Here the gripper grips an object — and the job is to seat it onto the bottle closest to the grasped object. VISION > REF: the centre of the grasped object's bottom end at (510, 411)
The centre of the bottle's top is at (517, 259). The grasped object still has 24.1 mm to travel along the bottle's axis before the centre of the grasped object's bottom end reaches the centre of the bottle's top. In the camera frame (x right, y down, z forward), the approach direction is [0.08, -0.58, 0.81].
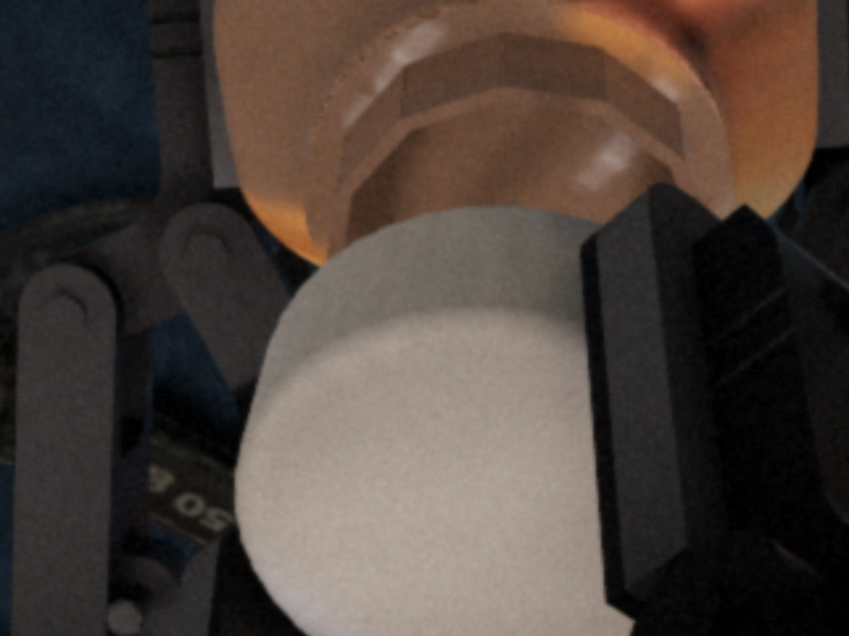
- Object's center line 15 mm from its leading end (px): (495, 535)
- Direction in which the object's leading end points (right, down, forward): [0.15, -0.61, 0.77]
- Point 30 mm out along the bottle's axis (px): (517, 461)
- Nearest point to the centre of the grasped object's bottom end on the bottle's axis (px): (517, 416)
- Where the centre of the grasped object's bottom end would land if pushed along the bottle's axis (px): (511, 254)
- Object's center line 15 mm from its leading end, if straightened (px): (510, 529)
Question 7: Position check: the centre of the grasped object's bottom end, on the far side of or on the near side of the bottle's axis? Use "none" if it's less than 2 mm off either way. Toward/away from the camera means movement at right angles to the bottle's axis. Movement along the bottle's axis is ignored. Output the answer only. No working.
none
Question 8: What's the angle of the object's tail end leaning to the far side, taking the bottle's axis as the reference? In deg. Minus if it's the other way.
2.5
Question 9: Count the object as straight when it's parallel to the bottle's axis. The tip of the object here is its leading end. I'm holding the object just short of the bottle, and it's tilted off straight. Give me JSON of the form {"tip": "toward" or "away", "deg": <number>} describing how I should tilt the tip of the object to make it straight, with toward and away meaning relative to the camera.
{"tip": "away", "deg": 2.5}
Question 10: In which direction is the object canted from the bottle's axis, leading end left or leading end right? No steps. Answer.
Right
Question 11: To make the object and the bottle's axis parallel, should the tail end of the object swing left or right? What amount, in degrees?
Right, 4.4°
